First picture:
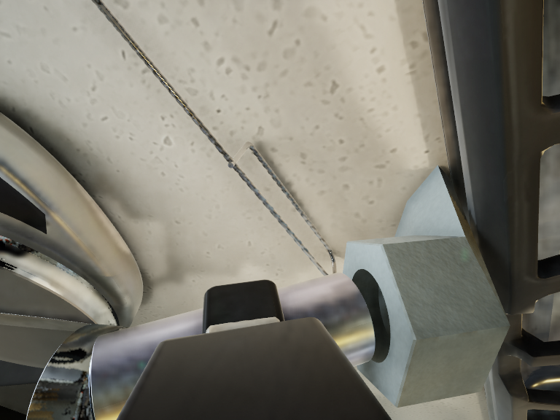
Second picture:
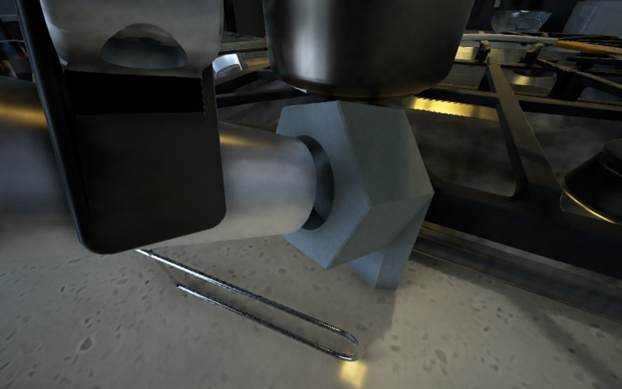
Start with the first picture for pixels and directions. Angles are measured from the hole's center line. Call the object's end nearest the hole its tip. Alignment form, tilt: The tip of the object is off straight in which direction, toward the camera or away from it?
The tip is off straight by 4° away from the camera.

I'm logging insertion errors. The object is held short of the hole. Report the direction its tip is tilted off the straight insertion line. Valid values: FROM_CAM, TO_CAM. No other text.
FROM_CAM

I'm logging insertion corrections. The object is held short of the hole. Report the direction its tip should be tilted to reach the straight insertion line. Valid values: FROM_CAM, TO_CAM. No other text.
TO_CAM

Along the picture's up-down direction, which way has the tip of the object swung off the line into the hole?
Upward

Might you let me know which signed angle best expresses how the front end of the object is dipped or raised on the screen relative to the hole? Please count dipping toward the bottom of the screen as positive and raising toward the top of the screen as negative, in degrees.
-8°
